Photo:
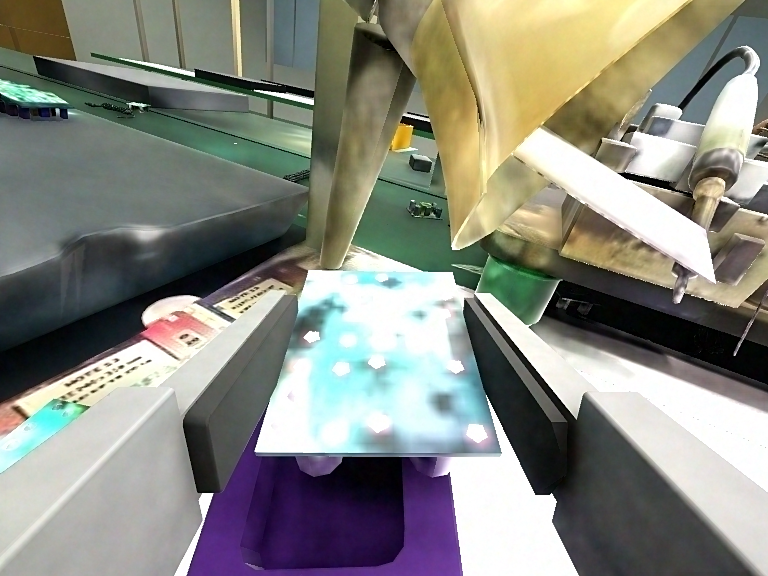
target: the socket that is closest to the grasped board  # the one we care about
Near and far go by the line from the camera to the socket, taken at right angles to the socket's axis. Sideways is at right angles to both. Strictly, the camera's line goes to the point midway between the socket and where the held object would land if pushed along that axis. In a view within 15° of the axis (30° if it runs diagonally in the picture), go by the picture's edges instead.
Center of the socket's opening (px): (331, 443)
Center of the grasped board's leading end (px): (378, 381)
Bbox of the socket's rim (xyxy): [233, 357, 406, 570]
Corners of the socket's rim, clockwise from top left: (285, 365), (398, 357), (406, 568), (233, 570)
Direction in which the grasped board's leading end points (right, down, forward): [-0.02, 0.78, 0.63]
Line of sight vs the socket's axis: 26 degrees
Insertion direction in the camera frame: [0.13, 0.71, 0.69]
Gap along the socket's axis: 8 mm
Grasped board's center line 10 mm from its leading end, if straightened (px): (372, 360)
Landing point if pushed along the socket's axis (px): (382, 396)

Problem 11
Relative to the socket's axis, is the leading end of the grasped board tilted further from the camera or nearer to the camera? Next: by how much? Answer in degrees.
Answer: 1 degree nearer

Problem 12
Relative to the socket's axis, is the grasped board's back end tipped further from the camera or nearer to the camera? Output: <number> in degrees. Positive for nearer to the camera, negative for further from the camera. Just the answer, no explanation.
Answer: -1

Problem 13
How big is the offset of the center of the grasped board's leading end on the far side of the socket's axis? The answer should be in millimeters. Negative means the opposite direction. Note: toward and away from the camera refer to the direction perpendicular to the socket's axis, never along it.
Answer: +5

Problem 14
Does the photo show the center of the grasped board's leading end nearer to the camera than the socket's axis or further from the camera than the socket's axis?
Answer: Further

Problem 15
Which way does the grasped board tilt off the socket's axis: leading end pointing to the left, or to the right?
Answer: Left

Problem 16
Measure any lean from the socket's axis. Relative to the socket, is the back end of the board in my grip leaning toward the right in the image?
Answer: Yes

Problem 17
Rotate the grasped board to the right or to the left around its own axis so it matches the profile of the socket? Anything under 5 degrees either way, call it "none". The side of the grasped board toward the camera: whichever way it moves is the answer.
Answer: none
